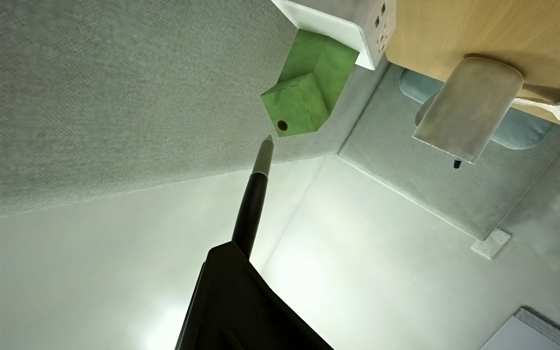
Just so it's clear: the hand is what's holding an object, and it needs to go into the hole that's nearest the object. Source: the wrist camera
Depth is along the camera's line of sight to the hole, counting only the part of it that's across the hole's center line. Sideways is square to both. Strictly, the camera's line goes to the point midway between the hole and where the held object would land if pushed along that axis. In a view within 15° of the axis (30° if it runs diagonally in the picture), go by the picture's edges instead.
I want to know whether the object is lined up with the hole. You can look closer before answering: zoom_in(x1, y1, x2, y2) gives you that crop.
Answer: zoom_in(210, 80, 310, 180)
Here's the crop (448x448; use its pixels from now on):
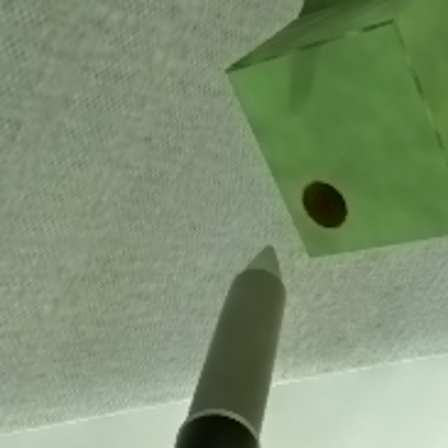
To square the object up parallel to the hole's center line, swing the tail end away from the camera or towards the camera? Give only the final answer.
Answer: Away
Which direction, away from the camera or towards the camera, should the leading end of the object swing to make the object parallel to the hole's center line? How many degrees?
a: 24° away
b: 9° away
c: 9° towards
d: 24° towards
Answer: d
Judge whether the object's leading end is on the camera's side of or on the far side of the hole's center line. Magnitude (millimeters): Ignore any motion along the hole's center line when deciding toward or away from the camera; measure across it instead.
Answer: 2.7 mm to the far side
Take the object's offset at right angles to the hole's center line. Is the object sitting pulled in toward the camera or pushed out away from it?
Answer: Pushed out away from the camera, 2.7 mm.
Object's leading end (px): (269, 250)
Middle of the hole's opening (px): (324, 205)
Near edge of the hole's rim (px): (338, 192)
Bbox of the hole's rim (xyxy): [302, 181, 346, 227]
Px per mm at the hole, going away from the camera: 3.8
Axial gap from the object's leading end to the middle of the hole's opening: 16.8 mm
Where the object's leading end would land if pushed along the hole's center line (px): (314, 208)
